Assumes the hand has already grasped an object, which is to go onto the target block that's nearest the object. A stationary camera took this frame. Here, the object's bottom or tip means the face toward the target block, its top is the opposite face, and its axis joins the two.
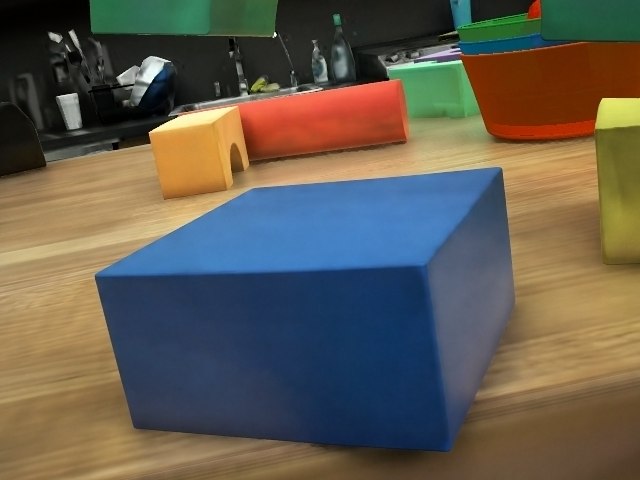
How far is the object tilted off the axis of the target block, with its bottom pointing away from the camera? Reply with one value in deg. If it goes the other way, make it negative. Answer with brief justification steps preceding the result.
If it were straight, the object would be seen about 88° from end-on
It's seen about 90° from end-on
Its top leans 90 - 88 = 2° away from the camera, so its bottom points toward the camera
Answer: -2
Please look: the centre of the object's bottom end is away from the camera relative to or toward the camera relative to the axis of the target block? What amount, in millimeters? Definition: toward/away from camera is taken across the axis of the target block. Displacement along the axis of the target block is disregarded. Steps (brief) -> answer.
Bottom at (384, 38), target block at (316, 215)
Gap along the axis ≈ 36.7 mm
Pushed straight on, it lands at (404, 181)
Its miss has a component of 19.6 px away from the camera
Scale that way ≈ 0.9 px/mm
Offset = 19.6 / 0.9 = 21.8 mm
Answer: away, 21.8 mm
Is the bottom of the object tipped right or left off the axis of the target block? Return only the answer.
left
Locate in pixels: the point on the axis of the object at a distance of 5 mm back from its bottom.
(384, 17)
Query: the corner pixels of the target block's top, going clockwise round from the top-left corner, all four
(87, 275), (252, 186), (506, 166), (428, 266)
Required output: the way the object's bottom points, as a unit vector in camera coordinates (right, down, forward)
[-0.02, 0.97, 0.25]
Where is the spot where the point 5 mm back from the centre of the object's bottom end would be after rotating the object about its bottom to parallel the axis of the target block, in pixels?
(381, 17)
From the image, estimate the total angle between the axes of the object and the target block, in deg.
10°
